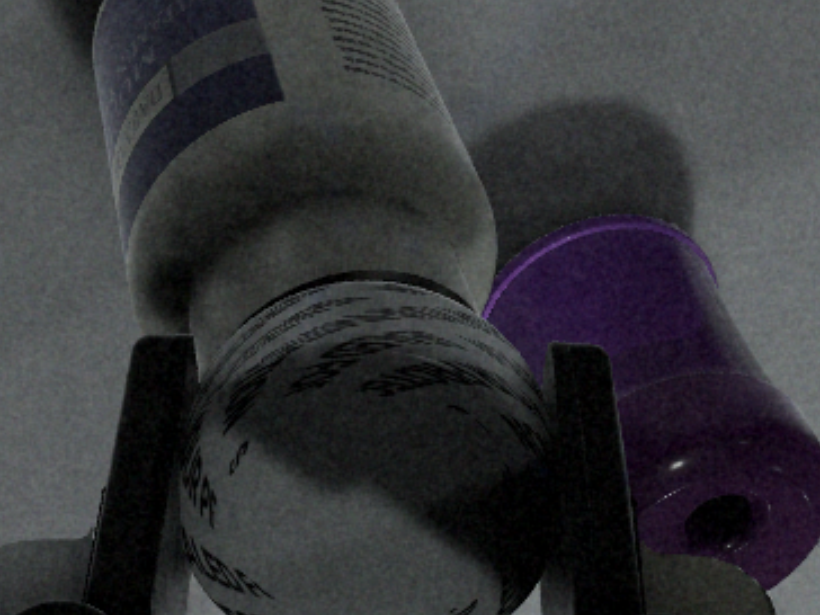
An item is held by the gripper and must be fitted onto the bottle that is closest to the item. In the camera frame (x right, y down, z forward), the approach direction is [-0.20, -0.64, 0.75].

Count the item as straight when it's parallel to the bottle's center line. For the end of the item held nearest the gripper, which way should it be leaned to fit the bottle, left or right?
right
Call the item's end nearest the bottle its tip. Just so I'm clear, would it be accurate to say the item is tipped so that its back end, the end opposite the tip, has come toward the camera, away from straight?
Yes
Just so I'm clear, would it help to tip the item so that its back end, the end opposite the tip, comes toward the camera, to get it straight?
No
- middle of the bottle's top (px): (351, 386)
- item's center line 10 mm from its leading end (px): (367, 484)
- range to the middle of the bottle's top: 18.1 cm
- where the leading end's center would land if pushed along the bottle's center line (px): (354, 388)
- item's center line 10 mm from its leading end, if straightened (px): (388, 501)
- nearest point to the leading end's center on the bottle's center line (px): (366, 435)
